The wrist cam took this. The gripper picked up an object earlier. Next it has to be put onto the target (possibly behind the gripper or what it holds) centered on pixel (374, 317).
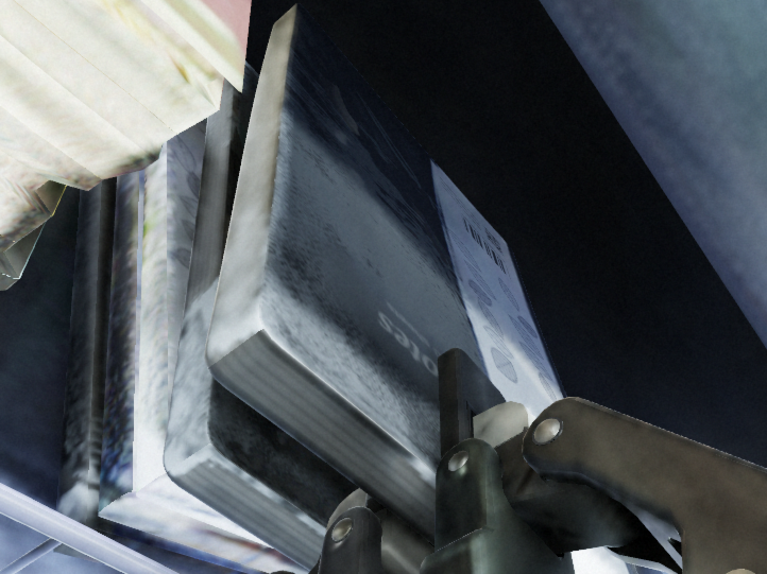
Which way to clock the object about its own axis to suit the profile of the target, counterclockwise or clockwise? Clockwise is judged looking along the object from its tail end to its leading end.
counterclockwise
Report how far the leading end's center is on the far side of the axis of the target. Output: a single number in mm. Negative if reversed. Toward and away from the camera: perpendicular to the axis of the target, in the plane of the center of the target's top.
-23.8
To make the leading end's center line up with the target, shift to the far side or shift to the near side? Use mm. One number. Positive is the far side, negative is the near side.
23.8
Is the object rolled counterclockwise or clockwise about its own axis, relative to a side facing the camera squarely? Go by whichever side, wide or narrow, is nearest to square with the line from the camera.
counterclockwise
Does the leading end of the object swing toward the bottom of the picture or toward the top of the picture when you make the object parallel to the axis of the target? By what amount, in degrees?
up, 0.4 degrees
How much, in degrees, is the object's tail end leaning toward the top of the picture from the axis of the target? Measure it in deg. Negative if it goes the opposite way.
0.4
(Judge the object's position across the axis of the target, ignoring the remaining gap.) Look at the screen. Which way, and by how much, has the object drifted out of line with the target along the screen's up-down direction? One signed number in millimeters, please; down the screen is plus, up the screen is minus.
+0.7 mm
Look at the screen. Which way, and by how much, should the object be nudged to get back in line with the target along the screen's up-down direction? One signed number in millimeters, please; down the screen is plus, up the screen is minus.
-0.7 mm
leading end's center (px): (413, 293)
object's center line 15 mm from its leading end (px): (451, 267)
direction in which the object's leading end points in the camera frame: [-0.79, 0.56, 0.27]
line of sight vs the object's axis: 73.5 degrees
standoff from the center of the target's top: 23.8 mm
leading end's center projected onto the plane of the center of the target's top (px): (354, 333)
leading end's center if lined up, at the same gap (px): (428, 280)
